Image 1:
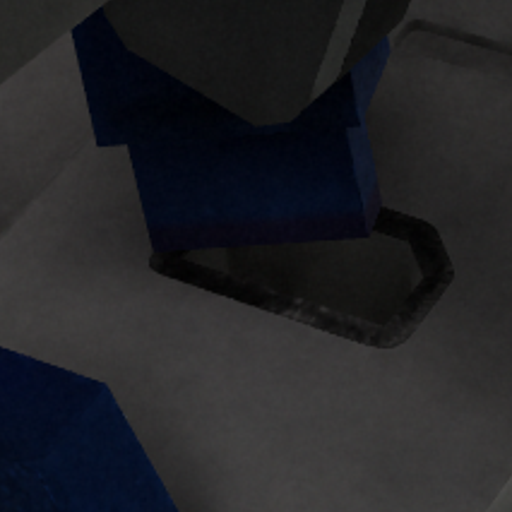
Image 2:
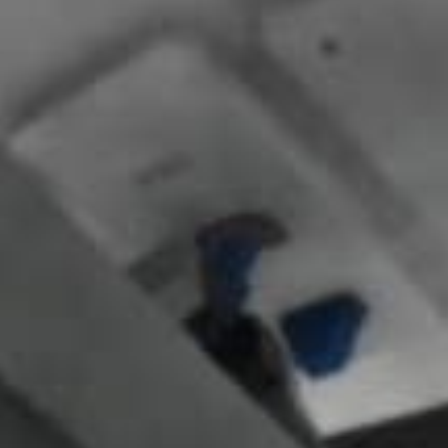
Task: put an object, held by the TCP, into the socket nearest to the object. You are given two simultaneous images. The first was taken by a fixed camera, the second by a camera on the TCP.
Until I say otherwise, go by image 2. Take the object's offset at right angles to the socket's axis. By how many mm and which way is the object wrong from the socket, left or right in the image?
2.2 mm left

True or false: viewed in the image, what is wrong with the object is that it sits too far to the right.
False

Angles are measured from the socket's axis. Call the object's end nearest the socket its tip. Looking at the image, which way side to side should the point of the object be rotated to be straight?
Left

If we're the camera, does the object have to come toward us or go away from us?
toward us

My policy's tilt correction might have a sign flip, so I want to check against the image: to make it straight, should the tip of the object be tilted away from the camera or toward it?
The tip should be tilted away from the camera.
